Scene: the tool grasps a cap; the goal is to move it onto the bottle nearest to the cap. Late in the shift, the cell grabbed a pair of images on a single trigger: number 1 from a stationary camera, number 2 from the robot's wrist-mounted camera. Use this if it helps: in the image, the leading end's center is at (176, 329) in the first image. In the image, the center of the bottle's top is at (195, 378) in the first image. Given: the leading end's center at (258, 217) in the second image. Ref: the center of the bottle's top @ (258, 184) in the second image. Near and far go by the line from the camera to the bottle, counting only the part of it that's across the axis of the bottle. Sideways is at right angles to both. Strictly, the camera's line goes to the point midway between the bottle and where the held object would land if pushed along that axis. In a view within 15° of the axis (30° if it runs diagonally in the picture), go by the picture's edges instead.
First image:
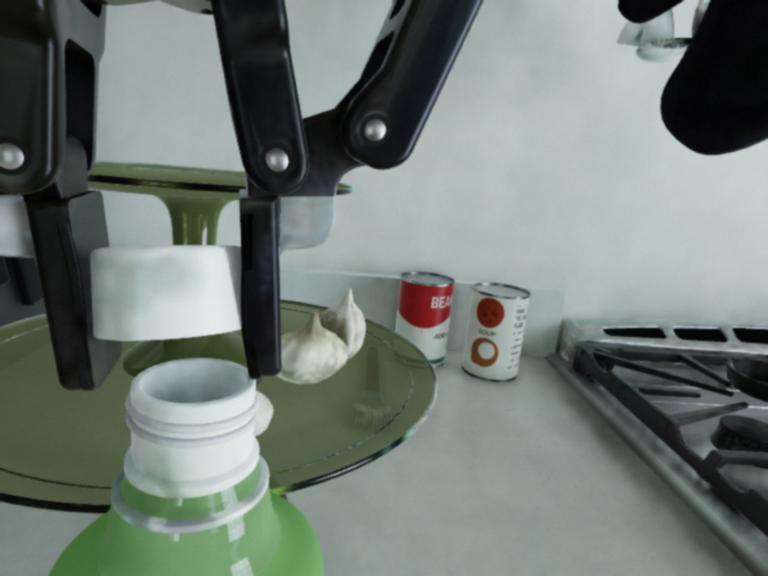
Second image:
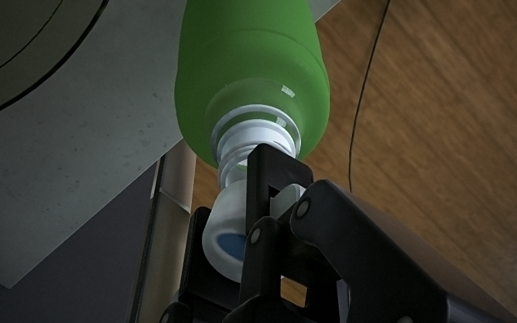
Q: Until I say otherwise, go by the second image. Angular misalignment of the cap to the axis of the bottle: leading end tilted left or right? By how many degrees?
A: Right, 11.9 degrees
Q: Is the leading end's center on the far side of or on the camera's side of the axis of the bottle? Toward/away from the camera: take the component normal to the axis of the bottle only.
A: Far side
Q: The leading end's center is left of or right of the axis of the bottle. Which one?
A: Left
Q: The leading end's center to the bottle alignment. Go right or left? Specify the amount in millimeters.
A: Right, 0.7 mm
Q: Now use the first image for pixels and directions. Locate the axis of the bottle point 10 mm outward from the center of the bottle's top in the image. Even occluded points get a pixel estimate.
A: (195, 336)
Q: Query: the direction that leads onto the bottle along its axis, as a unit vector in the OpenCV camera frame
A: [-0.09, 0.97, 0.24]
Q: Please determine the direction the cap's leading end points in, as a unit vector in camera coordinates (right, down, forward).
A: [0.03, 1.00, 0.06]
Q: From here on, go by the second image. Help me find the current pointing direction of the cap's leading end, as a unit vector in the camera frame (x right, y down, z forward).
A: [0.17, -0.50, 0.85]
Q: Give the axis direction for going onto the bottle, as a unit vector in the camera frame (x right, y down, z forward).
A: [-0.03, -0.57, 0.82]
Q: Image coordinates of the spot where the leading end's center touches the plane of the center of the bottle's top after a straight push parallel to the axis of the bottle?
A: (256, 194)
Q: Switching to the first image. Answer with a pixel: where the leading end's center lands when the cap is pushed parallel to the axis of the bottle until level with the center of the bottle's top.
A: (176, 383)
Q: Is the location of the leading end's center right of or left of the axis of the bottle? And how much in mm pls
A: Left, 3.9 mm
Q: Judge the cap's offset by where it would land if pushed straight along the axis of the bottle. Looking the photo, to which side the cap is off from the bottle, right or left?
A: Left
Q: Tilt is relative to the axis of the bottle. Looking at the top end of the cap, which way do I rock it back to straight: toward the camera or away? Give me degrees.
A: Toward the camera, 12.3°
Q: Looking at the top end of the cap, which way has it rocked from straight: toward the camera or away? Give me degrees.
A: Away from the camera, 12.3°
